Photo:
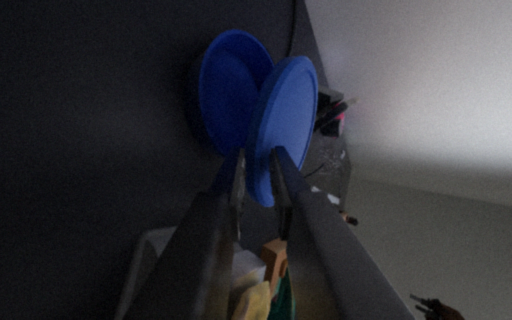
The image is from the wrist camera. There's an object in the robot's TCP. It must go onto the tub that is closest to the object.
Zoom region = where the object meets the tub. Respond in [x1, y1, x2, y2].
[100, 0, 390, 290]
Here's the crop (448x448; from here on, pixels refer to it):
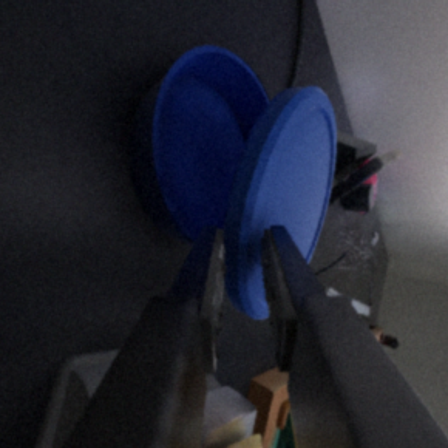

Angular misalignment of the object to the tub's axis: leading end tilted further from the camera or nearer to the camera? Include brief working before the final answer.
If it were straight, the object would be seen about 63° from end-on
It's seen about 69° from end-on
Its back end leans 69 - 63 = 6° further from the camera, so its leading end points nearer to the camera
Final answer: nearer

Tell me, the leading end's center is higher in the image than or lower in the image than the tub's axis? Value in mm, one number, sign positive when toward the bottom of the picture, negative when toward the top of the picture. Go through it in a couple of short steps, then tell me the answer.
Leading end at (284, 211), tub at (236, 164)
Gap along the axis ≈ 24.8 mm
Pushed straight on, it lands at (242, 208)
Its miss has a component of 44.1 px toward the bottom of the picture
Scale that way ≈ 2.02 px/mm
Offset = 44.1 / 2.02 = 21.8 mm
Final answer: 21.8

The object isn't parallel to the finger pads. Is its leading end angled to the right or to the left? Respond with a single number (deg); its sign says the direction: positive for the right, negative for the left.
-56

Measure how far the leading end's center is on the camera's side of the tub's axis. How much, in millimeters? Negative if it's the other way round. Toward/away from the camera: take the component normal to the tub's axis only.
-4.7

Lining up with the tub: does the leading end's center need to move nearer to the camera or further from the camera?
nearer

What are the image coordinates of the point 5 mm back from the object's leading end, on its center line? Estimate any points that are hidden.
(294, 213)

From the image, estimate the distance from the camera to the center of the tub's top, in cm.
12.2 cm

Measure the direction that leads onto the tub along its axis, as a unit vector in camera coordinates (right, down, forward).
[-0.79, -0.15, 0.59]

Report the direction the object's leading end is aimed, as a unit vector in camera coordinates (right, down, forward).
[-0.83, -0.27, 0.48]

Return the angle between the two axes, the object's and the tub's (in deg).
10 deg
